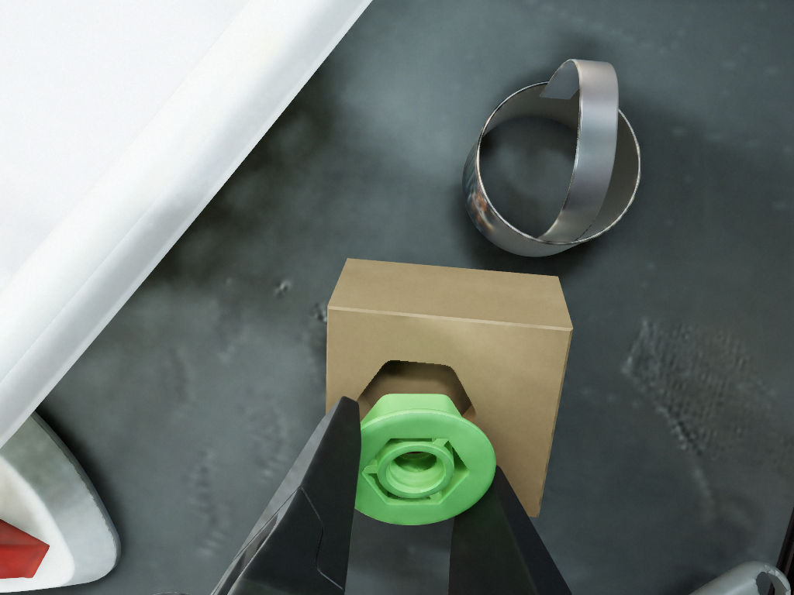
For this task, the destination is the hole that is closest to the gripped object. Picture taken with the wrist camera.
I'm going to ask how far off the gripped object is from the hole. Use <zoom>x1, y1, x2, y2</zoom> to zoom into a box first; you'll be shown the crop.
<zoom>310, 300, 570, 560</zoom>
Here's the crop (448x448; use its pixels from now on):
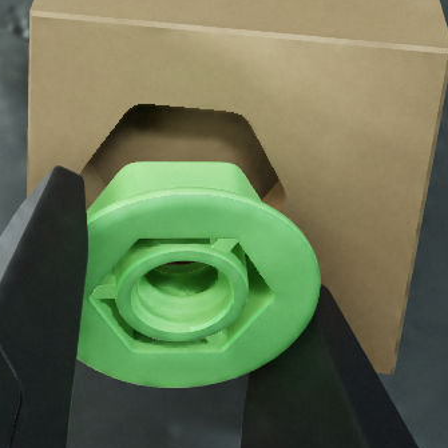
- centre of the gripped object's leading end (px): (176, 229)
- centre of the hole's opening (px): (182, 188)
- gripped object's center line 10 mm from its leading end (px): (181, 285)
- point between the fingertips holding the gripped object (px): (157, 241)
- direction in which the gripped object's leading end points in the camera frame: [-0.05, -0.55, 0.83]
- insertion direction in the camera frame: [0.09, -0.42, 0.90]
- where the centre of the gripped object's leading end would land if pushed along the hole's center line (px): (180, 198)
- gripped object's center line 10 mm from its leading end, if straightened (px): (170, 276)
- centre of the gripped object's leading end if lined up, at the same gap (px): (178, 218)

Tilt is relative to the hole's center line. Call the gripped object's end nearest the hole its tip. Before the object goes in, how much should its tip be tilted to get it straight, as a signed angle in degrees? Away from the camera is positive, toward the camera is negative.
+8°

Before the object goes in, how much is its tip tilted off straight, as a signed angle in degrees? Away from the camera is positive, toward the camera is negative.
-8°

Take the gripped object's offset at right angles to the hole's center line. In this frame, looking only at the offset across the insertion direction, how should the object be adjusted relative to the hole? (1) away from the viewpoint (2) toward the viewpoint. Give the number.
2

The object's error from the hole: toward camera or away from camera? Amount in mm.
Away from camera, 2 mm.
